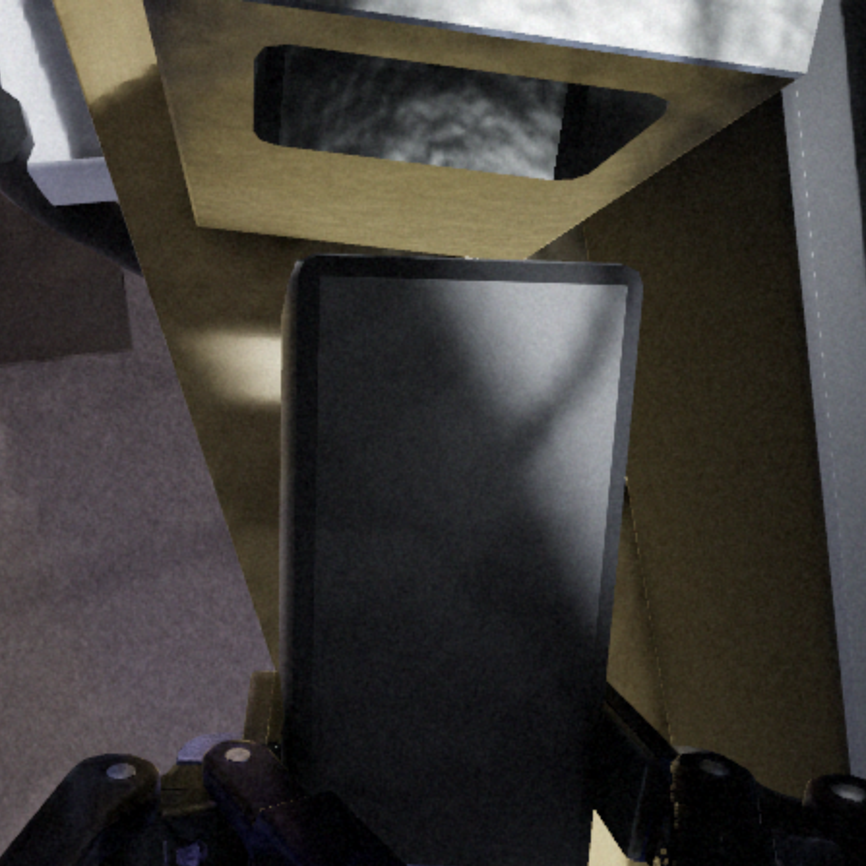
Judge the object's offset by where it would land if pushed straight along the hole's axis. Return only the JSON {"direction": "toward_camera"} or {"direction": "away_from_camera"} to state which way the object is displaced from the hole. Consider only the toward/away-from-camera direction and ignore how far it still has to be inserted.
{"direction": "away_from_camera"}
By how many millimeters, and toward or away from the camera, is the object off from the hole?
2.6 mm away from the camera.
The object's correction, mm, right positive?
-5.1 mm
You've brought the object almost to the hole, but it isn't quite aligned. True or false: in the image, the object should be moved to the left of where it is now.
True
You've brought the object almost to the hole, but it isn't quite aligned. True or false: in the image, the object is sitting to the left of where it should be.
False
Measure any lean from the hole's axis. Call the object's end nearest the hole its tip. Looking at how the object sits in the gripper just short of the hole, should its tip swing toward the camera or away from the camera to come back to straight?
Its tip should swing 3° toward the camera.
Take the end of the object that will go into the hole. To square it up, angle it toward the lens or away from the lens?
Toward the lens
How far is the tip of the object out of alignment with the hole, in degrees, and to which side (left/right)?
5 degrees, left
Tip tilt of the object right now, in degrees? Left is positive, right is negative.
+5°
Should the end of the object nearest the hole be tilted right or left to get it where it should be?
right
